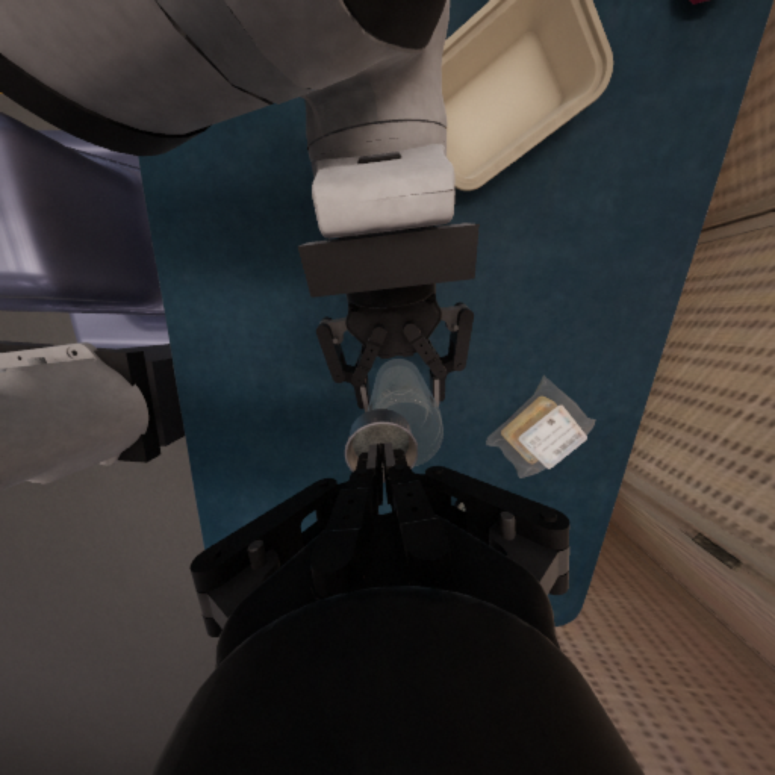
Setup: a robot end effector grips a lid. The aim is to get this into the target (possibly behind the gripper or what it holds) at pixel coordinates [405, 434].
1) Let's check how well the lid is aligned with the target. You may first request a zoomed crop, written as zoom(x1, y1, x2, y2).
zoom(300, 340, 470, 510)
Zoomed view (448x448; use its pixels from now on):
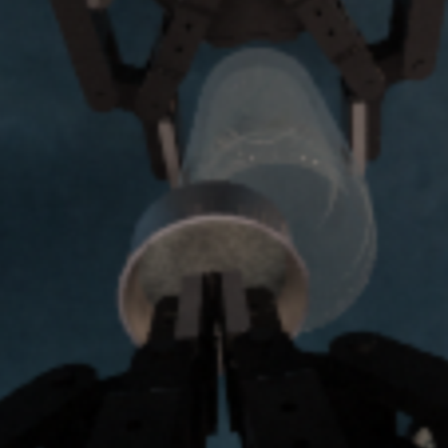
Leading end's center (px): (212, 252)
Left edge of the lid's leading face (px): (130, 257)
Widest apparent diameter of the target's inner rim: 178 px
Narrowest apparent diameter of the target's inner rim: 162 px
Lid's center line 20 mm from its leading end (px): (215, 296)
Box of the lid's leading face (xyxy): [130, 180, 292, 318]
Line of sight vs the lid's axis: 34°
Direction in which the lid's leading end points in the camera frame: [-0.06, -0.39, 0.92]
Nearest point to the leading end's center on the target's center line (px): (277, 261)
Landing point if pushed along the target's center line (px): (213, 240)
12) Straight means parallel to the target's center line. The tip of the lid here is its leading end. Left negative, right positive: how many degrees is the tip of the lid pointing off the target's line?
-4°
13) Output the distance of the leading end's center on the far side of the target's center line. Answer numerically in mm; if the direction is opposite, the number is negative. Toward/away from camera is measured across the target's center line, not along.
-3
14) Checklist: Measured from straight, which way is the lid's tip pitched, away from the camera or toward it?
The tip is pitched 9° toward the camera.
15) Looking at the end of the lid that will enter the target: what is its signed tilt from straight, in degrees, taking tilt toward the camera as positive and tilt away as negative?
9°
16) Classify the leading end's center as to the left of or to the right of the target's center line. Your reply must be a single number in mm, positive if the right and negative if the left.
-19
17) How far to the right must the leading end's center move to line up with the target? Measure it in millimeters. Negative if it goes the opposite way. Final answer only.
19
